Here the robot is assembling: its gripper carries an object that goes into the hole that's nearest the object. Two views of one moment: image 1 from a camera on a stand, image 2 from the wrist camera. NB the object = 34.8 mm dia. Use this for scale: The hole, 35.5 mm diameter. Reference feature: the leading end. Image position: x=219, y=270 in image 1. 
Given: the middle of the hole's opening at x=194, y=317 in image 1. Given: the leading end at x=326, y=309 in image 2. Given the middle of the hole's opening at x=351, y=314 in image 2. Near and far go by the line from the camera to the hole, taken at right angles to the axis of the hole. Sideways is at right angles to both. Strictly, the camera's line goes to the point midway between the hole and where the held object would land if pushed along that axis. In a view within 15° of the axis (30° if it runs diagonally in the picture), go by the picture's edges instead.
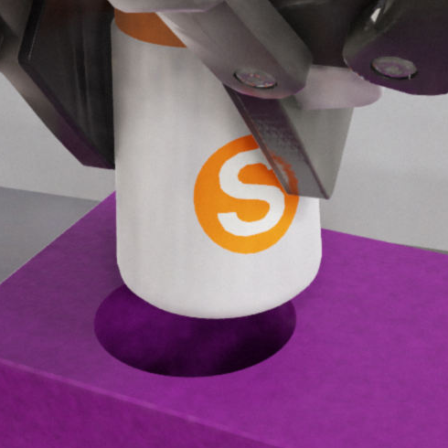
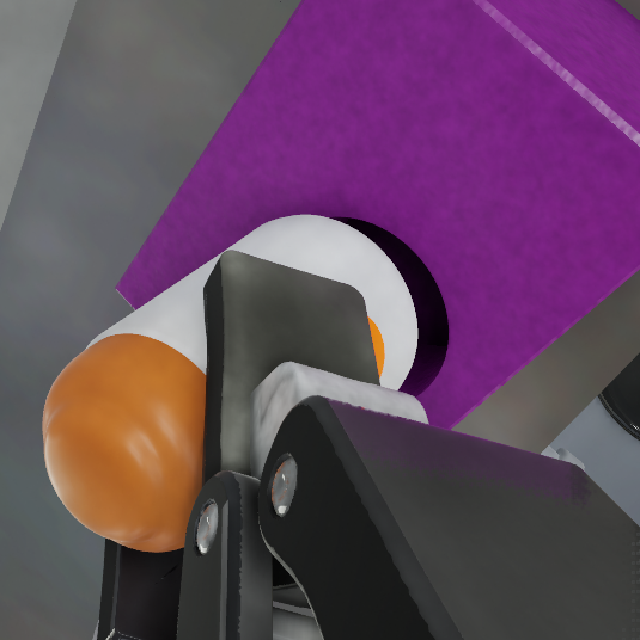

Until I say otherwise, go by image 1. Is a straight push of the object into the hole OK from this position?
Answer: Not yet. Shift the object 5 mm left. Then guide it straight in.
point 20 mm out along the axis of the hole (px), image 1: x=190, y=217
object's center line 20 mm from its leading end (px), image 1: x=215, y=166
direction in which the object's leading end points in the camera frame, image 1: [0.06, 0.87, 0.50]
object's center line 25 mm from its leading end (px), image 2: x=242, y=370
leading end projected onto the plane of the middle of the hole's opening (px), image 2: x=353, y=290
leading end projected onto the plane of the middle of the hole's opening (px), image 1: x=220, y=315
